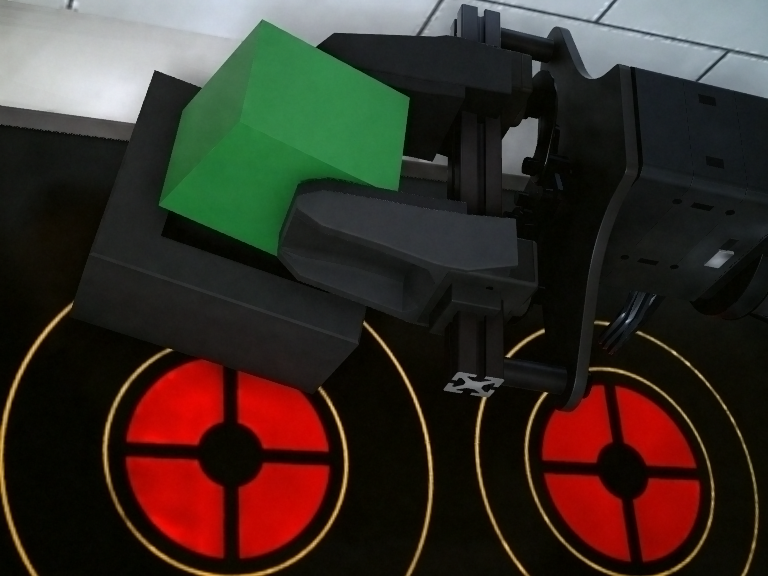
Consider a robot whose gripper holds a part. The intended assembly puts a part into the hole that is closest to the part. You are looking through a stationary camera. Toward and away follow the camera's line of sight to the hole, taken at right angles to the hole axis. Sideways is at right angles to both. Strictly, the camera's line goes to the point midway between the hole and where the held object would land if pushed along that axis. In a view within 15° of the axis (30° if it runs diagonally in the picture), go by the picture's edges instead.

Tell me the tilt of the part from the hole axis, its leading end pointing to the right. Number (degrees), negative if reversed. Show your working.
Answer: Leading end at (243, 189)
30 mm back along its center line: (309, 128)
If it were straight, that would be at (280, 119)
The difference has a component of 29.2 px to the right
At about 4.81 px/mm, that's 29.2 / 4.81 = 6.1 mm
Its top leans asin(6.1 / 30) = 12° that way, so its leading end points to the left
=> -12
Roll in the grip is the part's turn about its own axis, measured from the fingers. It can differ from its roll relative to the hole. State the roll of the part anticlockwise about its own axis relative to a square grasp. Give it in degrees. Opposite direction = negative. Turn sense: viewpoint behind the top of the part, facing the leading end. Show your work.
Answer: Across its leading end, its midline runs from (170, 156) to (311, 220)
Square in the fingers, that would run from (169, 160) to (312, 216)
So it's rolled about 4° clockwise
=> -4
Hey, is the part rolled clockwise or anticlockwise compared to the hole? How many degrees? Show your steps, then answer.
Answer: Across its leading end, its midline runs from (170, 156) to (311, 220)
Matched to the hole, that would run from (171, 153) to (311, 223)
So it's rolled about 3° anticlockwise
=> 3° anticlockwise
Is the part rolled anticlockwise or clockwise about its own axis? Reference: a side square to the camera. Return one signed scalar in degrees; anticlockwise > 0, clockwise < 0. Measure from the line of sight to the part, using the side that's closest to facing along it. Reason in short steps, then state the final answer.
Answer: Across its leading end, its midline runs from (170, 156) to (311, 220)
Square to the camera, that would run from (187, 129) to (298, 247)
So it's rolled about 28° anticlockwise
=> 28
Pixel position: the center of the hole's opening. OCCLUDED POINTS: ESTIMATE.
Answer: (261, 210)
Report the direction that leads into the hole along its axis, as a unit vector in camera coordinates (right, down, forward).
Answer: [-0.36, 0.41, 0.84]
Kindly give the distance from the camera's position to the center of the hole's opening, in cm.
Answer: 26.7 cm
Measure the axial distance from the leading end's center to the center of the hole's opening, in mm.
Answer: 4.9
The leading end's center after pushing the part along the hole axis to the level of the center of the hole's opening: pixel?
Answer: (238, 199)
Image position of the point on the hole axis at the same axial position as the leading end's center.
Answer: (267, 201)
